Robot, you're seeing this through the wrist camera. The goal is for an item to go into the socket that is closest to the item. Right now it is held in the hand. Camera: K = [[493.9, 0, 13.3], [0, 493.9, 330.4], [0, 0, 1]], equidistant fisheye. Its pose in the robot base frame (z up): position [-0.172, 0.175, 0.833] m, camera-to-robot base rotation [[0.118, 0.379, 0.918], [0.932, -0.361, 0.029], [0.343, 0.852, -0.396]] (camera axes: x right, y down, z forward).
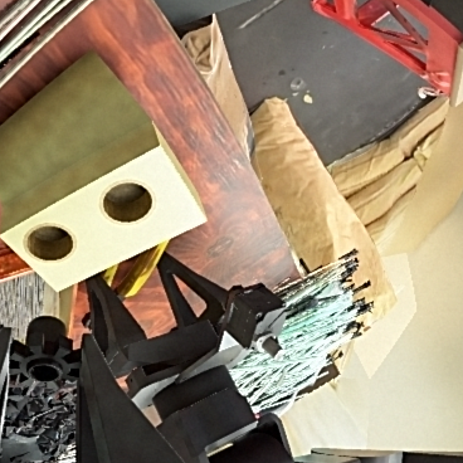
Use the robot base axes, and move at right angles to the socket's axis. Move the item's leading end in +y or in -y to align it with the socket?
+y
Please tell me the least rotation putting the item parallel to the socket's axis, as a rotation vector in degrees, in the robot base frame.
[-1, 0, 0]
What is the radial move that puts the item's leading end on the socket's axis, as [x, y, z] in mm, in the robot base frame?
[-8.1, 1.7, -1.9]
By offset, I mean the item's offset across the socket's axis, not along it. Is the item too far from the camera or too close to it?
Too far from the camera, by 9 mm.
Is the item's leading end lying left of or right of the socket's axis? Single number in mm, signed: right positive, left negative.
0
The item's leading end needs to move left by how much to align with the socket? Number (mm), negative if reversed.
0
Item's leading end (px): (47, 326)
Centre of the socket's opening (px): (50, 243)
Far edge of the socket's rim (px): (49, 260)
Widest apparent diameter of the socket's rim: 46 px
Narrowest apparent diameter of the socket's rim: 35 px
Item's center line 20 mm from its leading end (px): (44, 373)
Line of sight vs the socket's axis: 41.3°
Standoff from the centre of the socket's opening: 34 mm
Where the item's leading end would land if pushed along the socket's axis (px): (49, 259)
